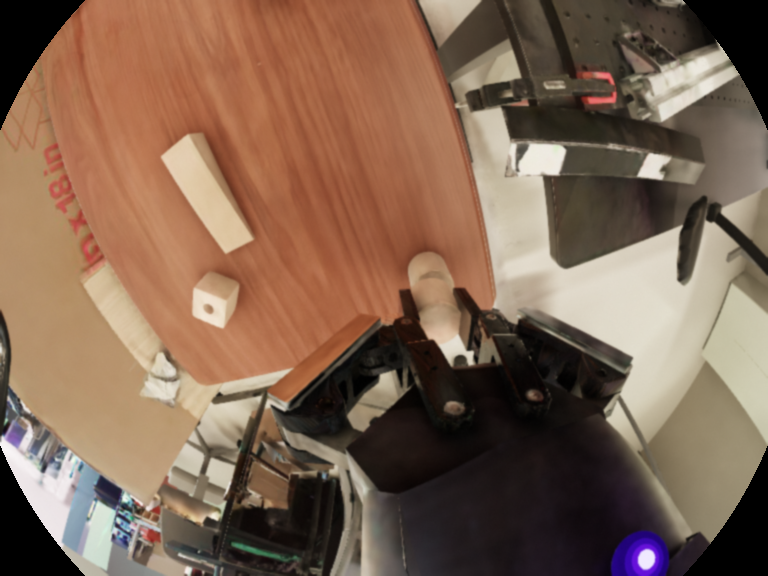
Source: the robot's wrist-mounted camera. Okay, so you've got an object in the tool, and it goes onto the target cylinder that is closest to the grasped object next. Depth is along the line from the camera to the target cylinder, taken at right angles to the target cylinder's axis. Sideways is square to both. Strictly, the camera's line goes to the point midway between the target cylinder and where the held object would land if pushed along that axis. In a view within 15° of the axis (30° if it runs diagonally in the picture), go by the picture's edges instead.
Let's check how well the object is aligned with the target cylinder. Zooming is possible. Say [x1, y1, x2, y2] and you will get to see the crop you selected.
[370, 250, 470, 350]
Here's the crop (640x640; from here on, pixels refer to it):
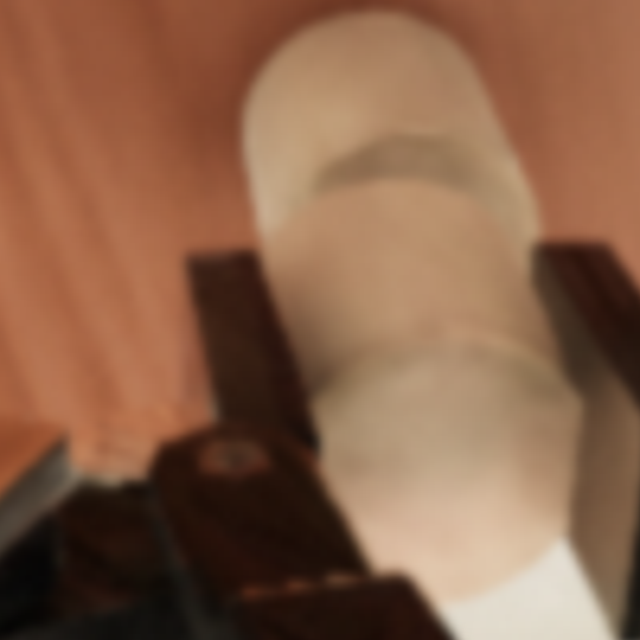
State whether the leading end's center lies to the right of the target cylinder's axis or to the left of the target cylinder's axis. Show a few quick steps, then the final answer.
Leading end at (381, 307), target cylinder at (406, 255)
Gap along the axis ≈ 10.0 mm
Pushed straight on, it lands at (364, 254)
Its miss has a component of 39.8 px to the left
Scale that way ≈ 9.65 px/mm
Offset = 39.8 / 9.65 = 4.1 mm
Answer: left
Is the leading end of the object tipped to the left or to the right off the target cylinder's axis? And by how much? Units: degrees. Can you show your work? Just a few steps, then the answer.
Leading end at (381, 307)
20 mm back along its center line: (419, 422)
If it were straight, that would be at (418, 428)
The difference has a component of 2.7 px to the right
At about 11.15 px/mm, that's 2.7 / 11.15 = 0.2 mm
Its tail end leans asin(0.2 / 20) = 1° that way, so its leading end points to the left
Answer: left, 1°
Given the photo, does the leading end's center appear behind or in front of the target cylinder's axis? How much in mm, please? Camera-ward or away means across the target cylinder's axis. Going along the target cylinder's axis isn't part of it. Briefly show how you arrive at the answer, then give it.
Leading end at (381, 307), target cylinder at (406, 255)
Gap along the axis ≈ 10.0 mm
Pushed straight on, it lands at (364, 254)
Its miss has a component of 14.2 px toward the viewer
Scale that way ≈ 8.12 px/mm
Offset = 14.2 / 8.12 = 1.7 mm
Answer: in front, 1.7 mm
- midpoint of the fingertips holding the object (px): (392, 338)
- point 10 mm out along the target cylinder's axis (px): (425, 307)
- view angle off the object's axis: 33°
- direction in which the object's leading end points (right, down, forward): [-0.04, -0.48, 0.87]
